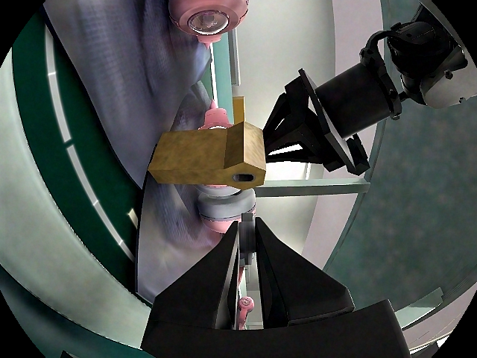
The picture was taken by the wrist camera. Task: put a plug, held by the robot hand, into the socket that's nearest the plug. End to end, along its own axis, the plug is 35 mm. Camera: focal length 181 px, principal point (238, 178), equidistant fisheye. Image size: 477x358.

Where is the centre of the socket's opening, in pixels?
(243, 177)

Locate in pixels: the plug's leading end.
(247, 213)

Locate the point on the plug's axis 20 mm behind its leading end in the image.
(247, 242)

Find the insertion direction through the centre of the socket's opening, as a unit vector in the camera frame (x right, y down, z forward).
[0.02, -0.82, 0.57]

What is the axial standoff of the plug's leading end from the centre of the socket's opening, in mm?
28

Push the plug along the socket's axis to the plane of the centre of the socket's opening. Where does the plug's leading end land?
(247, 179)

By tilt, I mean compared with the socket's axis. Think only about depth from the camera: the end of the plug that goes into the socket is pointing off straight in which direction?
Toward the camera

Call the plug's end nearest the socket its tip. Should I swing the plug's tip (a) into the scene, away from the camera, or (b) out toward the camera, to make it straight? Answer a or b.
a

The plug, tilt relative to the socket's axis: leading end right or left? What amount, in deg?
1.4° left

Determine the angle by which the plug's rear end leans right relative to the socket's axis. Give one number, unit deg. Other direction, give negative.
1.4
